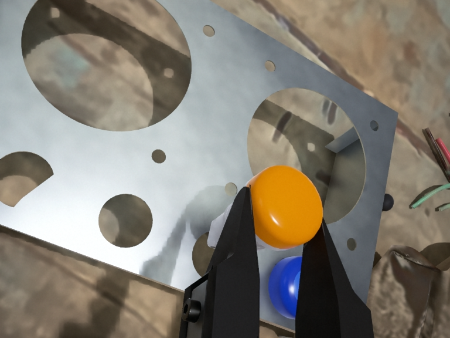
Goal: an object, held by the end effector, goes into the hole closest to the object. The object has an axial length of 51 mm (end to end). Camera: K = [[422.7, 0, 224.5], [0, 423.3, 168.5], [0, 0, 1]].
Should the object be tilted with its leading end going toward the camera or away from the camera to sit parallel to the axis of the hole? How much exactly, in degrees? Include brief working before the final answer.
If it were straight, the object would be seen about 24° from end-on
It's seen about 31° from end-on
Its back end leans 31 - 24 = 7° away from the camera, so its leading end points toward the camera
Answer: 7° away
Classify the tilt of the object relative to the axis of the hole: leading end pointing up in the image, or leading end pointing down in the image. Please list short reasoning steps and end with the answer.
Leading end at [222, 239]
50 mm back along its center line: [294, 200]
If it were straight, that would be at [287, 225]
The difference has a component of 23.9 px up in the image
At about 3.22 px/mm, that's 23.9 / 3.22 = 7.4 mm
Its back end leans asin(7.4 / 50) = 9° that way, so its leading end points down in the image
Answer: down
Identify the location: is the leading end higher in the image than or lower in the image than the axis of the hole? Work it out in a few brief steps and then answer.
Leading end at [222, 239], hole at [215, 256]
Gap along the axis ≈ 7.7 mm
Pushed straight in, it lands at [215, 240]
Its miss has a component of 15.2 px up in the image
Scale that way ≈ 2.38 px/mm
Offset = 15.2 / 2.38 = 6.4 mm
Answer: higher
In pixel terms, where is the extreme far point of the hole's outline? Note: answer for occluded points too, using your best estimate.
[238, 251]
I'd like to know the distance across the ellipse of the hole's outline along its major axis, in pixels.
52
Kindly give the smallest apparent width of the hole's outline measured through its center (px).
47
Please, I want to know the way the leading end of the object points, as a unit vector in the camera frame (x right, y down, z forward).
[-0.47, 0.38, 0.80]
